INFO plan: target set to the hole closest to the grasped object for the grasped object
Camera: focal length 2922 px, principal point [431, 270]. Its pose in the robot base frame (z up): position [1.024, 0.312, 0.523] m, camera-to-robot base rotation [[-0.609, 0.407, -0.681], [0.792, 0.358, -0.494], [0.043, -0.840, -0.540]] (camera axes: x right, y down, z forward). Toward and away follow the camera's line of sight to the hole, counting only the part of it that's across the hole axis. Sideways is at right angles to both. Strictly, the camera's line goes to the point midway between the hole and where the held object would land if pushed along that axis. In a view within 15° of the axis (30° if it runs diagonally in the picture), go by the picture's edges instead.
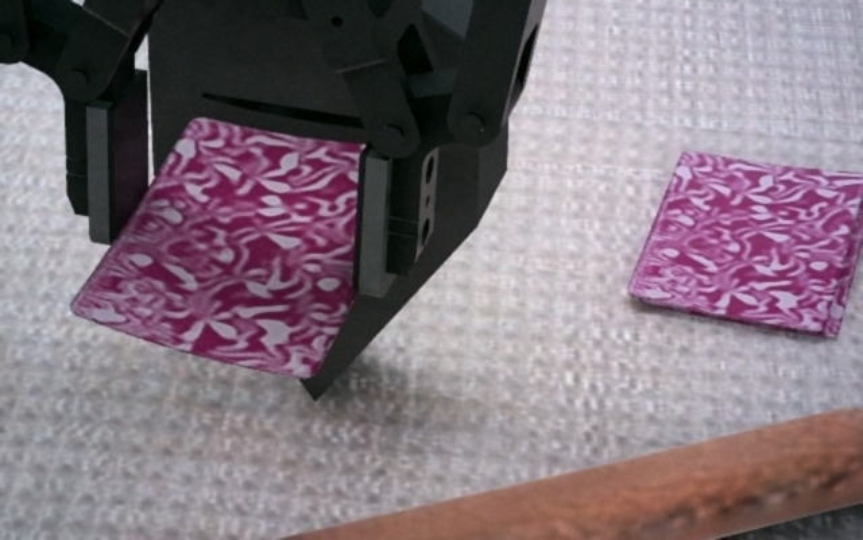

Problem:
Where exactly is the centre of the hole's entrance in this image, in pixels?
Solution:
[311, 115]
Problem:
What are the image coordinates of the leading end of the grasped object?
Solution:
[305, 134]
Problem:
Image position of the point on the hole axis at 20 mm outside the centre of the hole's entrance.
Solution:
[286, 154]
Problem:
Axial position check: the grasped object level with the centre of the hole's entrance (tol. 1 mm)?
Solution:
No
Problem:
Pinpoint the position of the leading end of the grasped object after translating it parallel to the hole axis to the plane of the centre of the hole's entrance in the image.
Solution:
[327, 100]
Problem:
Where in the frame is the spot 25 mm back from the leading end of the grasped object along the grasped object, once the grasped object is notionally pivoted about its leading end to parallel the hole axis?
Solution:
[272, 183]
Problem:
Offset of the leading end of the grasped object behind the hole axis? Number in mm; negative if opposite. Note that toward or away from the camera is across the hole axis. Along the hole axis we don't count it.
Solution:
-6
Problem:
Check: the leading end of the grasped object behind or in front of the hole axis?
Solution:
In front
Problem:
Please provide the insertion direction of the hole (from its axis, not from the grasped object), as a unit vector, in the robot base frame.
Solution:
[-0.93, -0.37, 0.00]
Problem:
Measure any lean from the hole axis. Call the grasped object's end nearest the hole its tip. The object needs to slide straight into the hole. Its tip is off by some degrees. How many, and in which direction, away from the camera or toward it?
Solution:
5 degrees, toward the camera.
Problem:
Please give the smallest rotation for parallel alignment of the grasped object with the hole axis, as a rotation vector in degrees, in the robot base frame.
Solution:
[2, -5, -1]
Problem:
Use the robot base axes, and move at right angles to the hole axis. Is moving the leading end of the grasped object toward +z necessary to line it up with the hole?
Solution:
No
